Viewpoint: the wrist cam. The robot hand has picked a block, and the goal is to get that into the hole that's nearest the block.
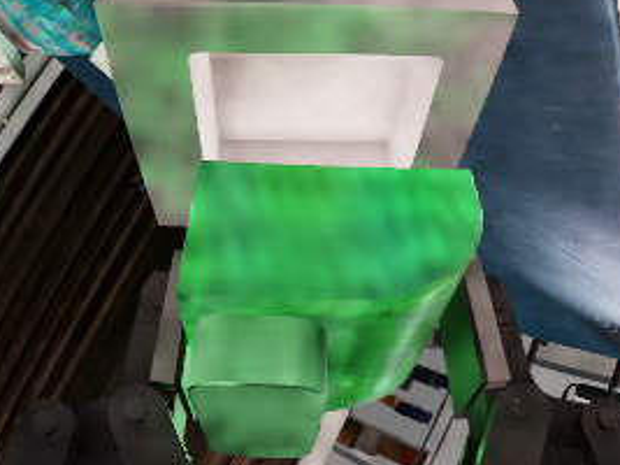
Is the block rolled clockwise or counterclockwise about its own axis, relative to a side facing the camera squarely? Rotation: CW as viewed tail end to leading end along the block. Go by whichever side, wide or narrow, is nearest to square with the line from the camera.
Clockwise
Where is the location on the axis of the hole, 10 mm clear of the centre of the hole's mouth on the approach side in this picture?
(312, 171)
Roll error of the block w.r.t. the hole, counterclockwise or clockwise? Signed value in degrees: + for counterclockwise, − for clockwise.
-1
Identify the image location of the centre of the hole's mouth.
(311, 143)
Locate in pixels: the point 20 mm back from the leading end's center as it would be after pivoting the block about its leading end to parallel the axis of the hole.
(329, 320)
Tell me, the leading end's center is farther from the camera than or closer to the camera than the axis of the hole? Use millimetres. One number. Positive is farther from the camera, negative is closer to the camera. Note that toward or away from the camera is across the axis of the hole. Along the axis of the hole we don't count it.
4.1
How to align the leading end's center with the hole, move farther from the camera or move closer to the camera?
Closer
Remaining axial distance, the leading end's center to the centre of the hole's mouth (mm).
33.0 mm
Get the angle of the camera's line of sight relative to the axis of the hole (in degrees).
52
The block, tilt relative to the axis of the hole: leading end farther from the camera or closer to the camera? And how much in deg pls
8° farther
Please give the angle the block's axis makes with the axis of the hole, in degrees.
8
